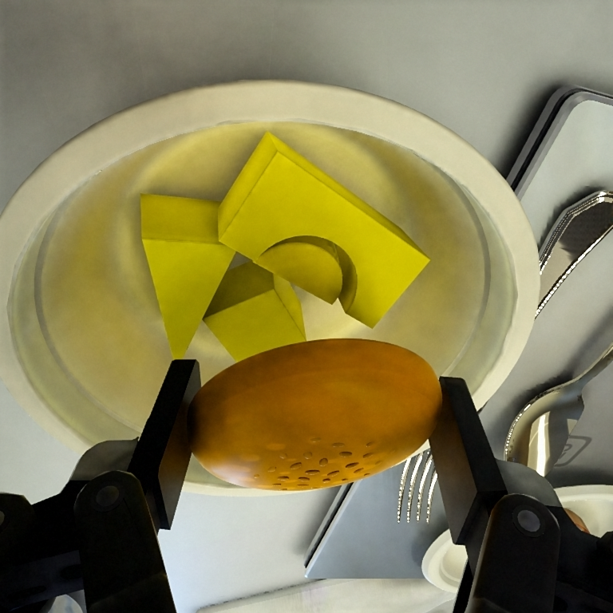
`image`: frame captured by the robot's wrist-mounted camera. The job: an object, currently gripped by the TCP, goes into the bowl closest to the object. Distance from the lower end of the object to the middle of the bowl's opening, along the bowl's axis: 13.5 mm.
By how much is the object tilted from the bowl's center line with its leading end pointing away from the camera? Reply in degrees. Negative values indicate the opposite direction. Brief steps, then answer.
Leading end at x=312, y=407
10 mm back along its center line: x=318, y=441
If it were straight, that would be at x=317, y=438
The difference has a component of 4.2 px farther from the camera
At about 2.16 px/mm, that's 4.2 / 2.16 = 1.9 mm
Its rear end leans asin(1.9 / 10) = 11° that way, so its leading end points closer to the camera
So: -11
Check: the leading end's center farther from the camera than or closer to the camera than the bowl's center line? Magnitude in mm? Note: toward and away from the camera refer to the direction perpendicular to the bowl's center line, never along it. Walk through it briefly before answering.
Leading end at x=312, y=407, bowl at x=276, y=362
Gap along the axis ≈ 13.5 mm
Pushed straight in, it lands at x=307, y=372
Its miss has a component of 13.4 px farther from the camera
Scale that way ≈ 2.27 px/mm
Offset = 13.4 / 2.27 = 5.9 mm
So: 5.9 mm farther
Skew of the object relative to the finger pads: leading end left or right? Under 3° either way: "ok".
left
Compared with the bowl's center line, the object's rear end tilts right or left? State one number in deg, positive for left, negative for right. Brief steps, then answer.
Leading end at x=312, y=407
10 mm back along its center line: x=318, y=441
If it were straight, that would be at x=317, y=438
The difference has a component of 0.9 px right
At about 3.72 px/mm, that's 0.9 / 3.72 = 0.2 mm
Its rear end leans asin(0.2 / 10) = 1° that way, so its leading end points left
So: -1
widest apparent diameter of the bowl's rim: 502 px
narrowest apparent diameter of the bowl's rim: 363 px
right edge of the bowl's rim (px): x=508, y=336
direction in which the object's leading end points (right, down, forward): [-0.13, -0.77, 0.62]
